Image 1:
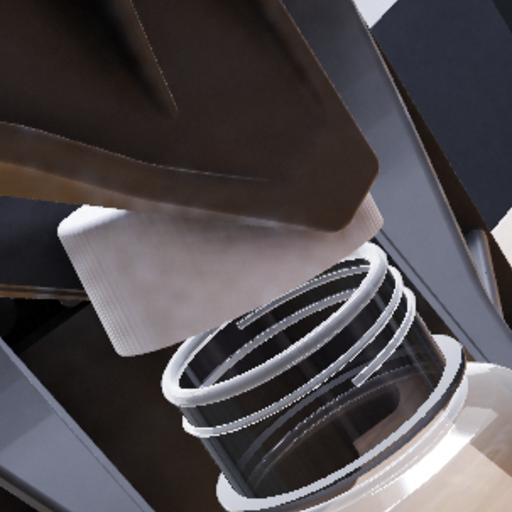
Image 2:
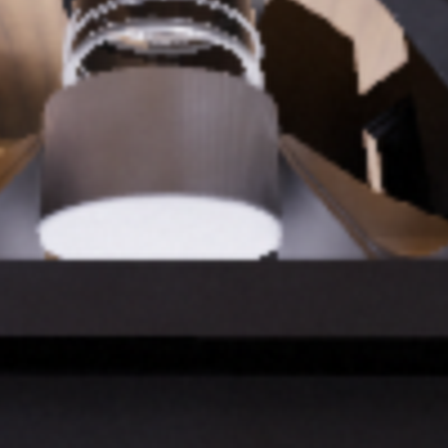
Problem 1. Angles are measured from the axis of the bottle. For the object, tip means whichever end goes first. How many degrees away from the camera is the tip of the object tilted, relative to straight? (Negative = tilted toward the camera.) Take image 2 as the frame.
-10°
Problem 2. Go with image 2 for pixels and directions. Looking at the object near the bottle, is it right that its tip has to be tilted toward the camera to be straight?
No
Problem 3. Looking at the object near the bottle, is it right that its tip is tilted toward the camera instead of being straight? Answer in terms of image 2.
Yes
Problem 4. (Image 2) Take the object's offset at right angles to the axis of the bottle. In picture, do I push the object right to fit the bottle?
No
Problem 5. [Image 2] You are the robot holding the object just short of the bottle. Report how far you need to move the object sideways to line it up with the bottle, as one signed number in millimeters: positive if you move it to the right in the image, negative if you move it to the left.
-1 mm
